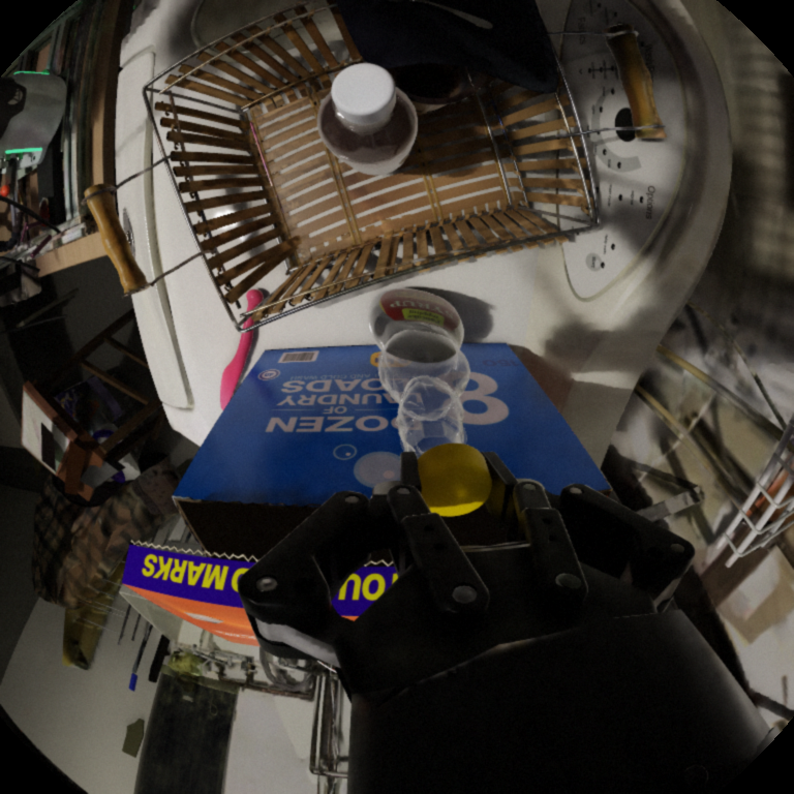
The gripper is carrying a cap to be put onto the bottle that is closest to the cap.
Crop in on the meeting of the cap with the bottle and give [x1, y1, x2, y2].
[360, 390, 530, 560]
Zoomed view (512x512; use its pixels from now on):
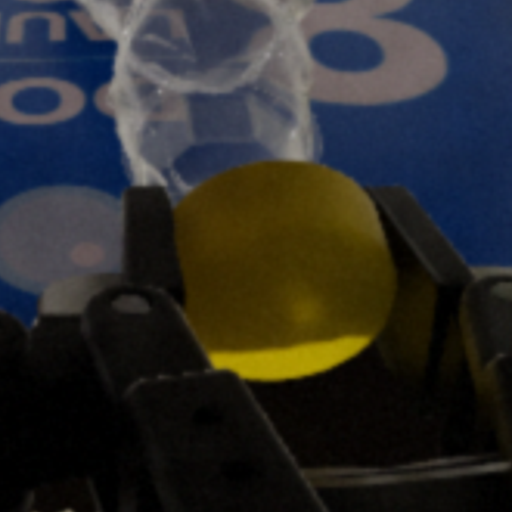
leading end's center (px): (270, 242)
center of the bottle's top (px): (223, 204)
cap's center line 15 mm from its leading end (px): (284, 311)
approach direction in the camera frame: [-0.02, -0.51, 0.86]
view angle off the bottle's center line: 41 degrees
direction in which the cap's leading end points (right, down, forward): [-0.03, -0.53, 0.85]
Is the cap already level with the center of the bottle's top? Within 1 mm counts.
no
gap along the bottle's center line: 11.0 mm
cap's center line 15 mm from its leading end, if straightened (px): (283, 310)
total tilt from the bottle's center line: 1 degree
